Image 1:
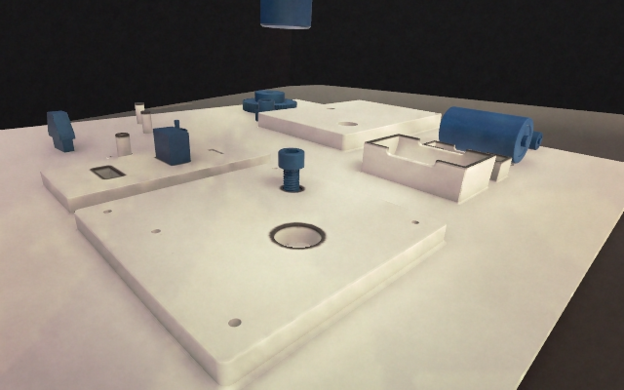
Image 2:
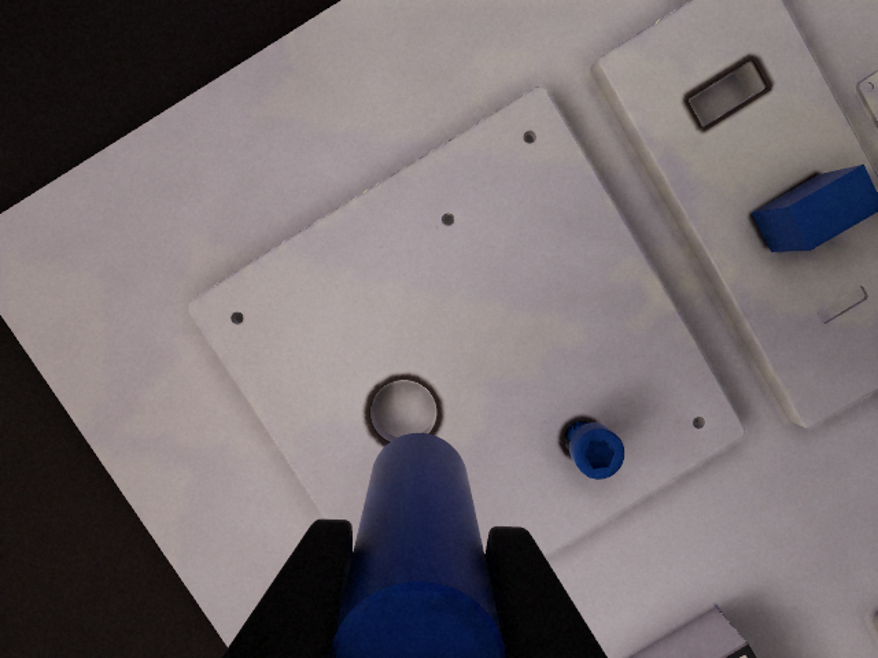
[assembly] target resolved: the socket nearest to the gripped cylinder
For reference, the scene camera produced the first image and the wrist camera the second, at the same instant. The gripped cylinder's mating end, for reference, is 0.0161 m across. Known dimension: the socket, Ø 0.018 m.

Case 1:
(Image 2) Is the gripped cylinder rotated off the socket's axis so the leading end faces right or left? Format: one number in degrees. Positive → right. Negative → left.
0
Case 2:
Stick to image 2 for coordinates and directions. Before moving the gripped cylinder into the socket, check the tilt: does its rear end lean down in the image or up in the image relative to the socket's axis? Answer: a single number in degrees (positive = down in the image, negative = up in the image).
1
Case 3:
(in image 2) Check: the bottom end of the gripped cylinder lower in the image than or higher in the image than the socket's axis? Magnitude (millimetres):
Higher, 4.8 mm
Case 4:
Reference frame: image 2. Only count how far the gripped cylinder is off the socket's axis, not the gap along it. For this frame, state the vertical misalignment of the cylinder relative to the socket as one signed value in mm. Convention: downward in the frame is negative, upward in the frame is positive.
+4.8 mm
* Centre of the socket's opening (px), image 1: (297, 235)
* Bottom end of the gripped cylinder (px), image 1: (285, 28)
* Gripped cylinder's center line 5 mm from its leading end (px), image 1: (286, 10)
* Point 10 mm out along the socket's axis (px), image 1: (298, 211)
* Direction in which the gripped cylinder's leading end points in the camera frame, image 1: [-0.06, 0.93, 0.37]
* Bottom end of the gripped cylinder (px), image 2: (419, 480)
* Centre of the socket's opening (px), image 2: (403, 413)
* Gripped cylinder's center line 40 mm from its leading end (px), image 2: (420, 613)
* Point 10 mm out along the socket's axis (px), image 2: (402, 421)
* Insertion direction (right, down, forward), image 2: [-0.03, -0.09, 1.00]
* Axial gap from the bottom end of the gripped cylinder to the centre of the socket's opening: 72.0 mm
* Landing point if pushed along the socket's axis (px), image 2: (419, 395)
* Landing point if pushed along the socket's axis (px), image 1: (283, 230)
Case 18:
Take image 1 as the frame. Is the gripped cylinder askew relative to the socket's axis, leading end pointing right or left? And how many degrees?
Left, 1°
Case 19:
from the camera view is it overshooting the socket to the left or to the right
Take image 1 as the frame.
to the left
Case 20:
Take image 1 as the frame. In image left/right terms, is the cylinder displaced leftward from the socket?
Yes
